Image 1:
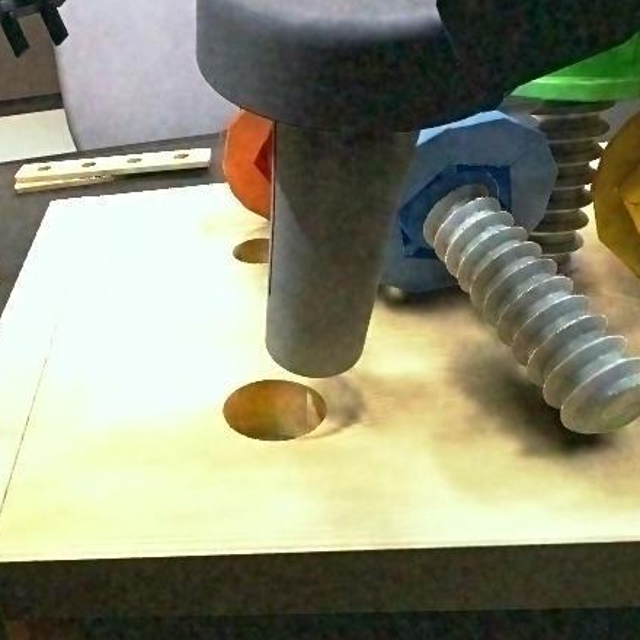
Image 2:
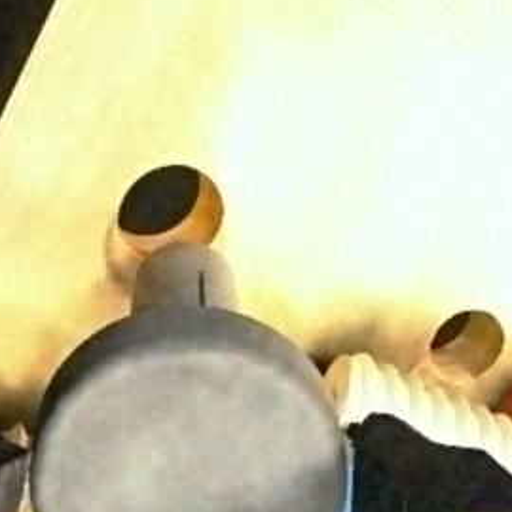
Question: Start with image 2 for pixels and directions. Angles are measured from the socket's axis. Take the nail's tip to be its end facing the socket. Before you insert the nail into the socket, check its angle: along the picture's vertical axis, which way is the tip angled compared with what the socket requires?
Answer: Down
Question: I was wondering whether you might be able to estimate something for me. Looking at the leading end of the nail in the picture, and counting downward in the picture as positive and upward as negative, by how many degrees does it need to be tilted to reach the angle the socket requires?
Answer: -3°
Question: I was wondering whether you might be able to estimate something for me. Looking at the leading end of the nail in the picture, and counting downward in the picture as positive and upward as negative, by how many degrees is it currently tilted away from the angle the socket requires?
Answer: +3°
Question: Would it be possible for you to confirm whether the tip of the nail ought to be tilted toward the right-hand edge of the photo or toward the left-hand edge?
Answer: It ought to be tilted toward the left-hand edge.
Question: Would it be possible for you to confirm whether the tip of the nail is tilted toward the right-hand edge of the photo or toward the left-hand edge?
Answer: It is tilted toward the right-hand edge.
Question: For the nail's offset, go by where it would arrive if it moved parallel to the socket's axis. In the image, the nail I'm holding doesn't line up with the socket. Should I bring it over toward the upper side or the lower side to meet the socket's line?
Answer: upper
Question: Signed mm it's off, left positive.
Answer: 1 mm
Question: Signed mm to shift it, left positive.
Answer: -1 mm
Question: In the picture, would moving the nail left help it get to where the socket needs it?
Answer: No
